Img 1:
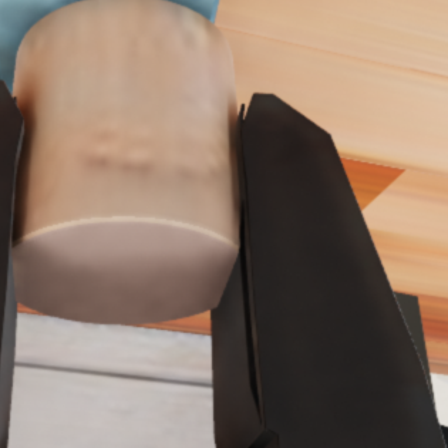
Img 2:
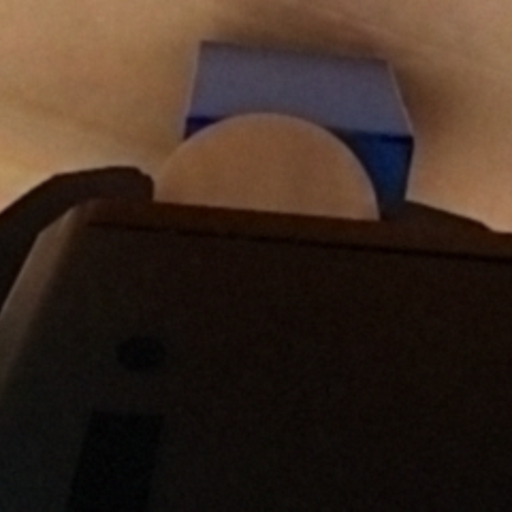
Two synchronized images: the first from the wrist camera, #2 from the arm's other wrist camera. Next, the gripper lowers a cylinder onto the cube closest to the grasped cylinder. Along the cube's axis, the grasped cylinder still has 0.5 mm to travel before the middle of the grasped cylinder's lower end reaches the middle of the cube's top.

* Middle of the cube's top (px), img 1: (101, 47)
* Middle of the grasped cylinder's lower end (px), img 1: (125, 63)
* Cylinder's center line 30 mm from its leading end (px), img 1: (122, 276)
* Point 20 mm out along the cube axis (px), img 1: (94, 179)
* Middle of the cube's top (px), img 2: (286, 237)
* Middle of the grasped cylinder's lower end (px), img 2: (262, 220)
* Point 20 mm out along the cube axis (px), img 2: (289, 334)
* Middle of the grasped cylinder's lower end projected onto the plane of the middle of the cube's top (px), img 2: (262, 218)
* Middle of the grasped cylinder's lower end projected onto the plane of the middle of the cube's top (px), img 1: (125, 60)

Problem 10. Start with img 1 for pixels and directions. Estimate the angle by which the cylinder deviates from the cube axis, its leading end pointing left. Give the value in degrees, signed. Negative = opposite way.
1

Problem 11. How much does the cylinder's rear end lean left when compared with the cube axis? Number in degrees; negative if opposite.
-1

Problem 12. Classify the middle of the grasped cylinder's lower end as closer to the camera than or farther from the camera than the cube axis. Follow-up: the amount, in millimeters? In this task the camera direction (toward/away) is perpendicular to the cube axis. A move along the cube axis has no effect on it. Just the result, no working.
Farther, 2 mm

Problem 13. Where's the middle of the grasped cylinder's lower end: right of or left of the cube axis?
Right

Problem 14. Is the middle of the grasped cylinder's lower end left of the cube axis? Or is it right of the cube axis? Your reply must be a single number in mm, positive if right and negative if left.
3

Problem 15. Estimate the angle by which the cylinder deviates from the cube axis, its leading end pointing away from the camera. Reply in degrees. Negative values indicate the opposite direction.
-1
